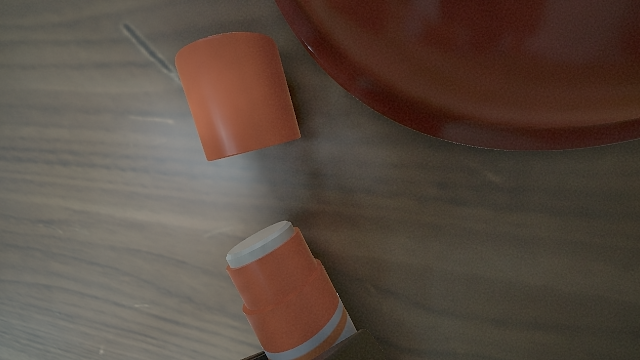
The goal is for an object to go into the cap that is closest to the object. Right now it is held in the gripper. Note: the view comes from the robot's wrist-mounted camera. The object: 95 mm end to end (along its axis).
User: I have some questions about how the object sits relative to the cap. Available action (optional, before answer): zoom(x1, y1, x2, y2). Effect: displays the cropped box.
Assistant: zoom(100, 40, 420, 360)
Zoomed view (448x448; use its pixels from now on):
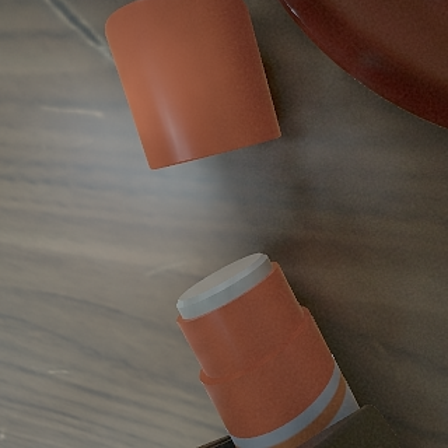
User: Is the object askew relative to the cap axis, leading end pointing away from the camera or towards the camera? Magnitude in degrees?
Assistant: away, 10°
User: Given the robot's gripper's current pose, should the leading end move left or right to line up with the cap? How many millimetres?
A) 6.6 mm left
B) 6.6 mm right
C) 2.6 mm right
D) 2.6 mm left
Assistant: B
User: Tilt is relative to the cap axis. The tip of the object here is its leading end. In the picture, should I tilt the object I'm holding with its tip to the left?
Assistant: No
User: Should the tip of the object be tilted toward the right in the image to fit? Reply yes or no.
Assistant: yes
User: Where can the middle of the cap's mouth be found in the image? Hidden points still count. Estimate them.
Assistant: (218, 152)
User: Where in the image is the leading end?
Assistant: (221, 275)
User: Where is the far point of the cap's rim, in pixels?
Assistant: (215, 152)
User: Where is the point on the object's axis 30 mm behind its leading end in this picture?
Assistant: (285, 397)
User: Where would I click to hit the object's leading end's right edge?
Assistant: (265, 251)
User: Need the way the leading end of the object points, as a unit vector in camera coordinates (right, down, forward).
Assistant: [-0.45, -0.89, -0.06]
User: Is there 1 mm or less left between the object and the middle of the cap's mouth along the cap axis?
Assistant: no
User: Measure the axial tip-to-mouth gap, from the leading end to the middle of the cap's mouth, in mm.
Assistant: 24.8 mm
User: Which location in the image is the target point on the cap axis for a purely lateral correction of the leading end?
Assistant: (251, 266)
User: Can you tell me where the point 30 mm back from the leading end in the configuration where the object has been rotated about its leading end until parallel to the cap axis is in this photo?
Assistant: (259, 395)
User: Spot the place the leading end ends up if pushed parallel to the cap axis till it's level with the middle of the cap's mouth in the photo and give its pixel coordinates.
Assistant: (185, 161)
